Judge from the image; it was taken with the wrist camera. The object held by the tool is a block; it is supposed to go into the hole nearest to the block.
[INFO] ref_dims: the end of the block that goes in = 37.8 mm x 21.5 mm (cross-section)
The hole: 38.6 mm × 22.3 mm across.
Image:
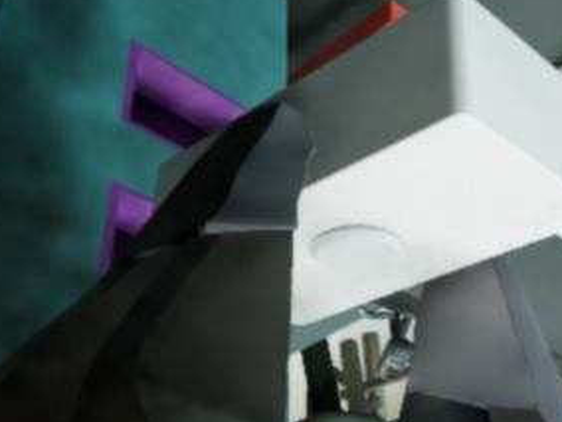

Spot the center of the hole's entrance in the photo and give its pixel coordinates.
(189, 265)
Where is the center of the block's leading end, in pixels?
(227, 250)
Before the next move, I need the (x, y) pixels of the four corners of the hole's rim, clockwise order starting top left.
(120, 188), (255, 252), (254, 338), (107, 282)
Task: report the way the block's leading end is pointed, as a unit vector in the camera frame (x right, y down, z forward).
[-0.71, 0.33, 0.62]
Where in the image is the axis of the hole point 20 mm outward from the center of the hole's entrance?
(250, 230)
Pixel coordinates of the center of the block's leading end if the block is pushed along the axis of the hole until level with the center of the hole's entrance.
(166, 284)
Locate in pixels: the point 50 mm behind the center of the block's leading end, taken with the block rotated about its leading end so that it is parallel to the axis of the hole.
(428, 135)
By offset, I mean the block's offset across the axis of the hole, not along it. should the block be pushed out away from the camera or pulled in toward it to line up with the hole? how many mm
pushed out away from the camera, 8.4 mm
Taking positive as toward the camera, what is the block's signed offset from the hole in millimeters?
+8.4 mm
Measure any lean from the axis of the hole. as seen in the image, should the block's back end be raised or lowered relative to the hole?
it should be raised.
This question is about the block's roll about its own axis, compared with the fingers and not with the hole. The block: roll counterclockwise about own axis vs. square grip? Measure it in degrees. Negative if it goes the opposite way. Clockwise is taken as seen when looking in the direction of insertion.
7
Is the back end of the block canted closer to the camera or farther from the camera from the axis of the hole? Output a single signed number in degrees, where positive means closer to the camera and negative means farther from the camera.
5
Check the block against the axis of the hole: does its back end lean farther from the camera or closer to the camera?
closer
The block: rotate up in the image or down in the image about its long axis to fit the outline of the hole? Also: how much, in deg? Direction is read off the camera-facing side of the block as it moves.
up, 1°
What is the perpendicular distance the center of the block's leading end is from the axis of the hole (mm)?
8.5 mm
